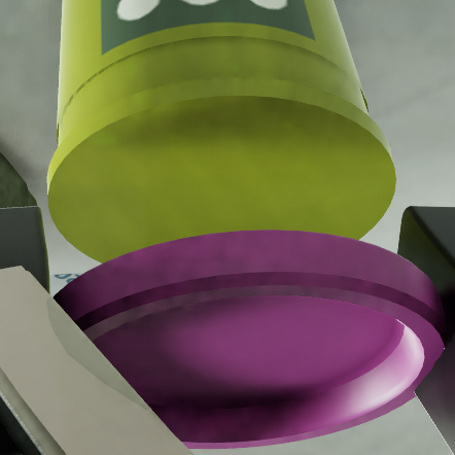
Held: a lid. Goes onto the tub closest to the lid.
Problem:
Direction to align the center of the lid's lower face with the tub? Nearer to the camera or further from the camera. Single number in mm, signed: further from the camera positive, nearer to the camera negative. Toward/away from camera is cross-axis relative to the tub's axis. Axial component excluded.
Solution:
2

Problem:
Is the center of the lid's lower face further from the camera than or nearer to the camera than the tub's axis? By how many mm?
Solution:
Nearer, 2 mm

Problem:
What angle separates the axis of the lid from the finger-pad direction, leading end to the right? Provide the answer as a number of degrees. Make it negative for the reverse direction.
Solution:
0

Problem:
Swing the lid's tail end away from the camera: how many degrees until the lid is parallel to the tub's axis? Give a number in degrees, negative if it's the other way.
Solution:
-1

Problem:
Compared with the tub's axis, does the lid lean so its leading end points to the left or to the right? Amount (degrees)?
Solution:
Left, 1°

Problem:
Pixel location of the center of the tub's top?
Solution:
[220, 199]

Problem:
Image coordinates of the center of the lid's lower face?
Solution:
[234, 329]

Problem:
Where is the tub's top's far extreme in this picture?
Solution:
[227, 283]

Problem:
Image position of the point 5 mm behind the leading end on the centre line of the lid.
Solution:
[239, 366]

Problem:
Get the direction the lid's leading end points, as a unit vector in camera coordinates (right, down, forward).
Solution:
[-0.03, -0.82, 0.56]

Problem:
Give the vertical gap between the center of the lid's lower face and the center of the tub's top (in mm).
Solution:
20 mm

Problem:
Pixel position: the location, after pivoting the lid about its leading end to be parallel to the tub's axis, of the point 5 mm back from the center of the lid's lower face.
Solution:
[238, 366]

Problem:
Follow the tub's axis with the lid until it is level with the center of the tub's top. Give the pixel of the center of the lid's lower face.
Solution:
[222, 190]
